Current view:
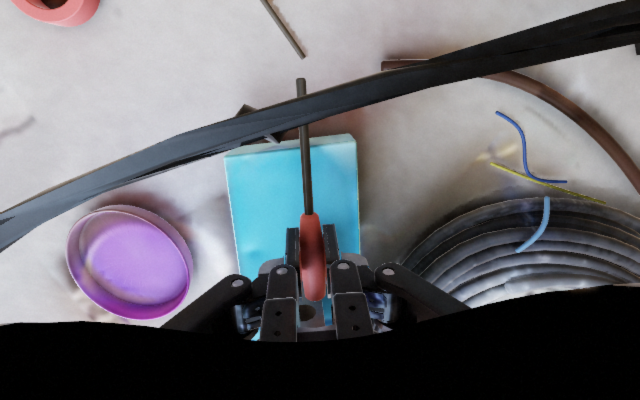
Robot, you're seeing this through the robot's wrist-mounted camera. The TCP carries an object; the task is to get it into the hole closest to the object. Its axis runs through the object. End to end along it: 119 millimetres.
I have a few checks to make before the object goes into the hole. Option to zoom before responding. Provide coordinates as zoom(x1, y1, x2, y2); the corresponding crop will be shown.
zoom(240, 220, 370, 350)
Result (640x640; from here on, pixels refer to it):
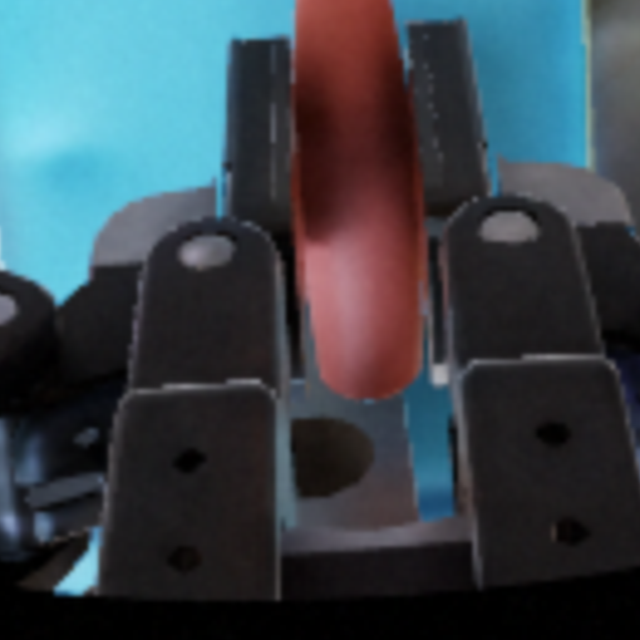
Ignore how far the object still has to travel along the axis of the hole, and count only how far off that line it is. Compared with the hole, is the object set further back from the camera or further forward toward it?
Further back
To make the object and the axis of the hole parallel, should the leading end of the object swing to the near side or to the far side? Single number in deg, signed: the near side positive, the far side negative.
-1
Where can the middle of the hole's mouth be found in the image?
(309, 456)
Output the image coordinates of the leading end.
(371, 381)
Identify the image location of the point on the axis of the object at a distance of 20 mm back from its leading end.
(360, 227)
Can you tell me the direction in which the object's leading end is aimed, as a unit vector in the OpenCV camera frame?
[0.06, 0.95, 0.31]
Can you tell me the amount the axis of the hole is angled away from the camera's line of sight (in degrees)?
54
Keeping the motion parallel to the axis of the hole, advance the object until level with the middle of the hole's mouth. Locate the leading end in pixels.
(375, 435)
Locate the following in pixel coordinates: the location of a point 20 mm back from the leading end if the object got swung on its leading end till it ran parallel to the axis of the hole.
(359, 229)
